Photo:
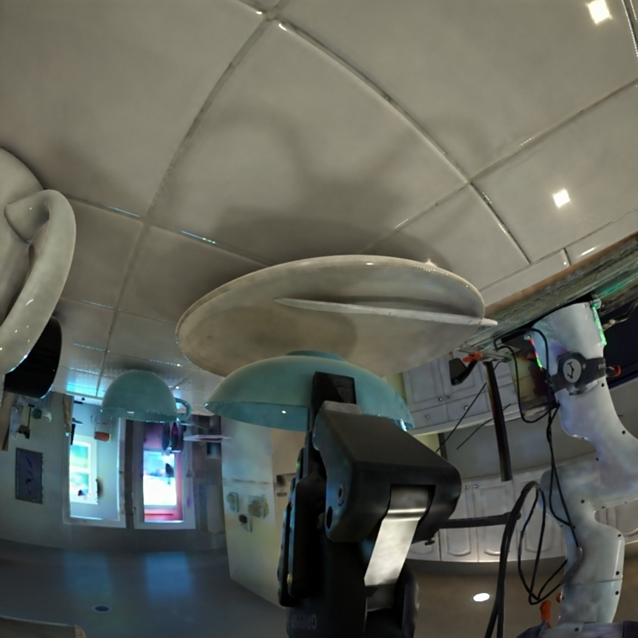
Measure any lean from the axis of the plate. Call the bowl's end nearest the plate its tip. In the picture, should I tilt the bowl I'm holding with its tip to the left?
Yes
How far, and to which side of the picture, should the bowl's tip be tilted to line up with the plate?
9° to the left
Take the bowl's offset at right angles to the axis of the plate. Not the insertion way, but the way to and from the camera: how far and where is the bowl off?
8 mm too far from the camera
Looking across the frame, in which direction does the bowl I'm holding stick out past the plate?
To the left.
